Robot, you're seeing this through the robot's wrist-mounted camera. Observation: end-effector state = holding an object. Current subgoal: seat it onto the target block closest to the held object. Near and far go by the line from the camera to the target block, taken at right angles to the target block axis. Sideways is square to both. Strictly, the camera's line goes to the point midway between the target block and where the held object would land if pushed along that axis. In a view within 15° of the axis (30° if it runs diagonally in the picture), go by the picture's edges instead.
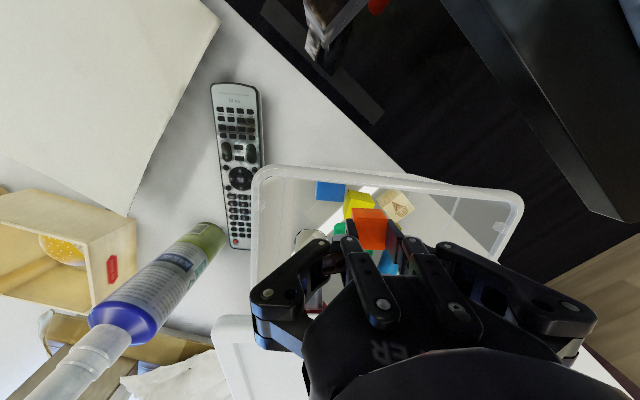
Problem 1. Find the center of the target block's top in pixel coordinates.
(359, 211)

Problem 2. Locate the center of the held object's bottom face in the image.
(364, 222)

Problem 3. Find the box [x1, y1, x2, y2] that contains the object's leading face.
[349, 207, 380, 236]

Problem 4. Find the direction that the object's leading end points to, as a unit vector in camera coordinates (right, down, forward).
[0.05, -0.27, 0.96]

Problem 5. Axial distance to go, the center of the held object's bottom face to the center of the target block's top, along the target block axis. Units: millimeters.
Unclear at this size: probably 32 to 56 mm. A closer look would settle it.

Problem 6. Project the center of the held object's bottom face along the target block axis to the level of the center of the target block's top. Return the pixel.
(357, 205)

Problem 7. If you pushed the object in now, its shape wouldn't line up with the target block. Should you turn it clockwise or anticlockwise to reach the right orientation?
Turn it clockwise.

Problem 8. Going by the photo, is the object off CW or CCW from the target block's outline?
It's off 12° CCW.

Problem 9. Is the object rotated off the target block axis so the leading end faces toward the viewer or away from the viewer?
Away

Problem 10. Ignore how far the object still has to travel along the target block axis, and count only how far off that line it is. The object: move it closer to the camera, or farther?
Farther

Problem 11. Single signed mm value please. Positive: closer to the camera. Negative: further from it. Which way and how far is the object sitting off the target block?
8.8
